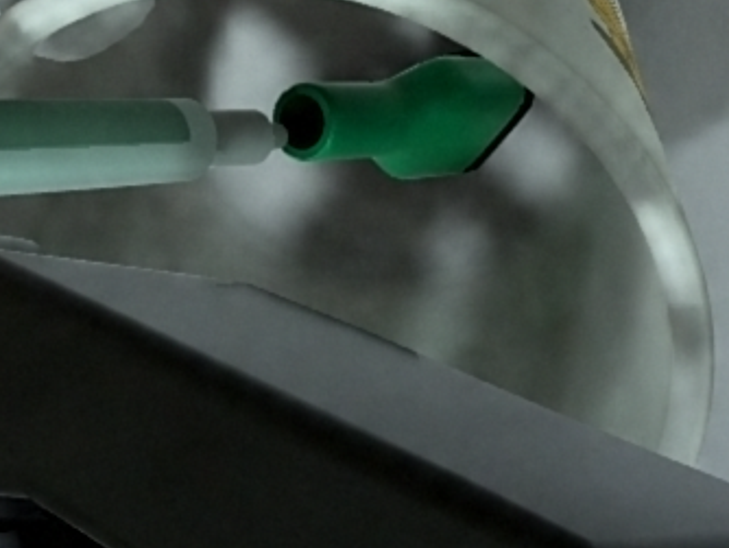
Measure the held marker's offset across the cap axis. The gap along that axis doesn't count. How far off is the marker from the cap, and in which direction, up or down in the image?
2 mm down
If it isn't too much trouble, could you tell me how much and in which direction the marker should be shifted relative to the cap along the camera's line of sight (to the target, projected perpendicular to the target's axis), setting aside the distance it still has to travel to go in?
1 mm toward the camera
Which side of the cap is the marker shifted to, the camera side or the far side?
The far side, 1 mm.
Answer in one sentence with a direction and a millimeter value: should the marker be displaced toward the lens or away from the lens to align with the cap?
It should be displaced 1 mm toward the lens.
